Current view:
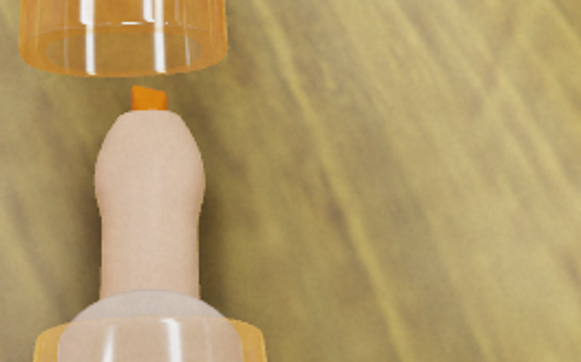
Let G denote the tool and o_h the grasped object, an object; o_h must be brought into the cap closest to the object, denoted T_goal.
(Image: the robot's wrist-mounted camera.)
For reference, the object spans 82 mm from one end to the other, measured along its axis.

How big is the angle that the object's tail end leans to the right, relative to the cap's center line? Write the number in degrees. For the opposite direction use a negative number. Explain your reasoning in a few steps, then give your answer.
Leading end at (149, 86)
30 mm back along its center line: (150, 312)
If it were straight, that would be at (154, 325)
The difference has a component of 4.4 px to the left
At about 8.79 px/mm, that's 4.4 / 8.79 = 0.5 mm
Its tail end leans asin(0.5 / 30) = 1° that way, so its leading end points to the right
=> -1

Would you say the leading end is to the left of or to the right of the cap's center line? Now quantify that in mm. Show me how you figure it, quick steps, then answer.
Leading end at (149, 86), cap at (123, 52)
Gap along the axis ≈ 2.8 mm
Pushed straight in, it lands at (148, 65)
Its miss has a component of 24.7 px to the right
Scale that way ≈ 8.23 px/mm
Offset = 24.7 / 8.23 = 3.0 mm
=> right, 3.0 mm

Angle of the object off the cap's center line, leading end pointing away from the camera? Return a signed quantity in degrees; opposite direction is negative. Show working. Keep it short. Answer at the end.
If it were straight, the object would be seen about 67° from end-on
It's seen about 57° from end-on
Its tail end leans 67 - 57 = 10° nearer to the camera, so its leading end points further from the camera
=> 10

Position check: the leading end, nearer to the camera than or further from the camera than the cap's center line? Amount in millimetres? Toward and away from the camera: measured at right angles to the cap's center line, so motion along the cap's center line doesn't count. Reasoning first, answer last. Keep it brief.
Leading end at (149, 86), cap at (123, 52)
Gap along the axis ≈ 2.8 mm
Pushed straight in, it lands at (148, 65)
Its miss has a component of 13.5 px further from the camera
Scale that way ≈ 3.4 px/mm
Offset = 13.5 / 3.4 = 4.0 mm
=> further, 4.0 mm
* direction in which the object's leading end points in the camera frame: [-0.04, -0.90, 0.44]
